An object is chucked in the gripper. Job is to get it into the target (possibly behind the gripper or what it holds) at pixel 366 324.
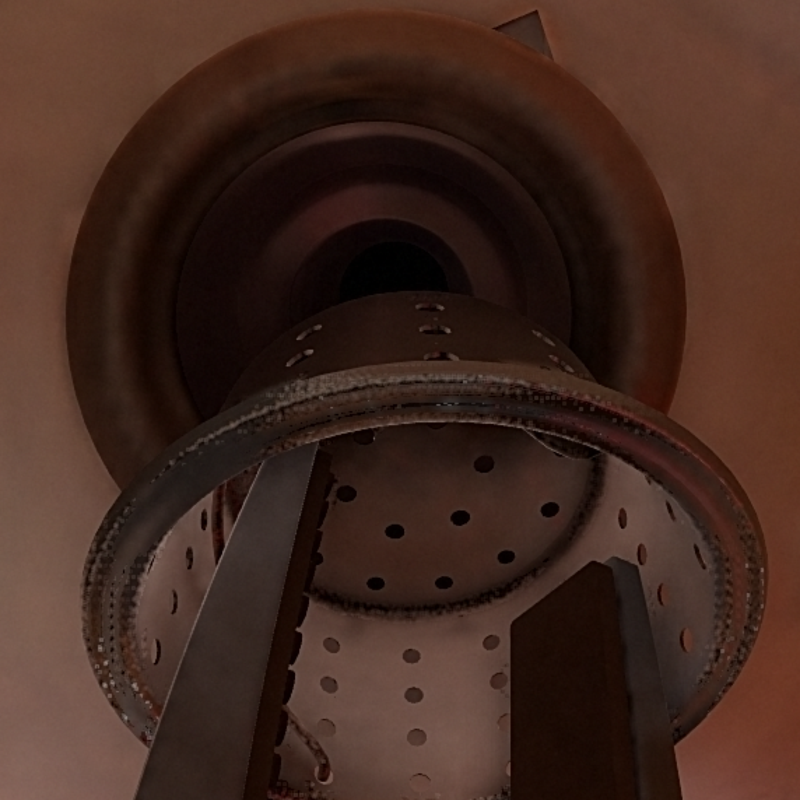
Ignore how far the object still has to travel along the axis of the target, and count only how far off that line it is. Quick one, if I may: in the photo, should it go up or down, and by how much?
Up, 23.7 mm
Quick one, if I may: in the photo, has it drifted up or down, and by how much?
Down, 23.7 mm
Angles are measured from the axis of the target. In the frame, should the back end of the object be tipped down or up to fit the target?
up
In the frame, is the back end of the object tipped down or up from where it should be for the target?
down
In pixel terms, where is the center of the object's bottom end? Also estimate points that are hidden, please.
(414, 477)
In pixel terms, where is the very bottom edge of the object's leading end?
(416, 611)
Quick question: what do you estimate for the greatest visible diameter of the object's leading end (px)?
388
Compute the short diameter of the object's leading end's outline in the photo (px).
321
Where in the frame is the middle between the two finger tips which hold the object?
(438, 555)
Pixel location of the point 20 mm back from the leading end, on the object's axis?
(421, 562)
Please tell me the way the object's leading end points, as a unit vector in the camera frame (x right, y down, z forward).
[-0.10, -0.63, 0.77]
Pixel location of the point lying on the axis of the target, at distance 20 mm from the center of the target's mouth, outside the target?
(356, 335)
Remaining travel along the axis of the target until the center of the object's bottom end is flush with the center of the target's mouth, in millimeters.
Unclear from nearly end-on: about 7 to 19 mm. A side view would settle it.
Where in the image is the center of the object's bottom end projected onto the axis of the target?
(362, 329)
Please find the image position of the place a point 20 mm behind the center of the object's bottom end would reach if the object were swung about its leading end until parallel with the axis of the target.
(415, 524)
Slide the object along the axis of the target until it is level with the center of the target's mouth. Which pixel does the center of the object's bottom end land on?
(413, 459)
